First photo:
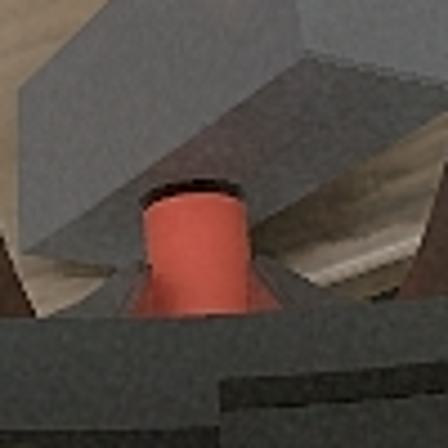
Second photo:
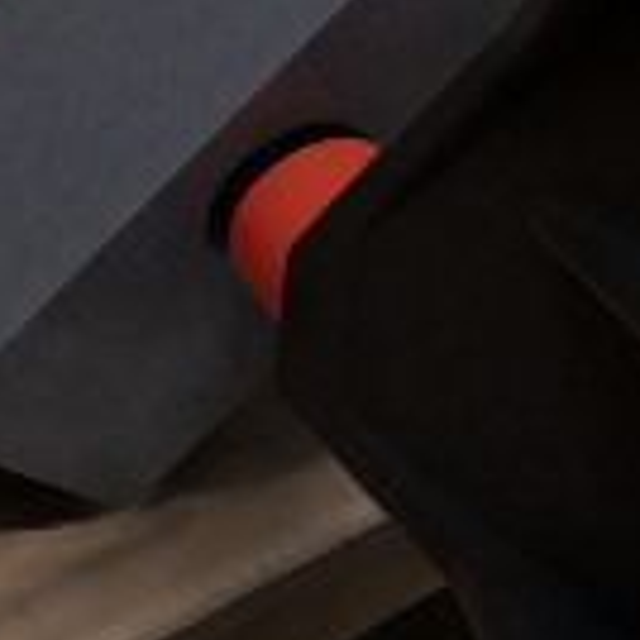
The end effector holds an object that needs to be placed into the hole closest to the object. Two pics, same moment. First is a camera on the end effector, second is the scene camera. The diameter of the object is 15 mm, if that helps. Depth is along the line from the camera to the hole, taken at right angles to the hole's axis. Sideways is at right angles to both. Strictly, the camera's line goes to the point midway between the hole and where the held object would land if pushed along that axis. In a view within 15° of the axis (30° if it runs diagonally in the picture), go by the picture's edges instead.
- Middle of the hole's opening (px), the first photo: (193, 198)
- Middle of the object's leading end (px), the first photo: (194, 210)
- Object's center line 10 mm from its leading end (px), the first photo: (200, 272)
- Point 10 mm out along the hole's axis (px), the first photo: (199, 260)
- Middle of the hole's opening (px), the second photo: (292, 197)
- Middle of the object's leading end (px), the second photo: (309, 207)
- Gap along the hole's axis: 2.2 mm
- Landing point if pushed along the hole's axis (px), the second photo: (296, 190)
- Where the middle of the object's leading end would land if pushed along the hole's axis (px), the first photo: (193, 196)
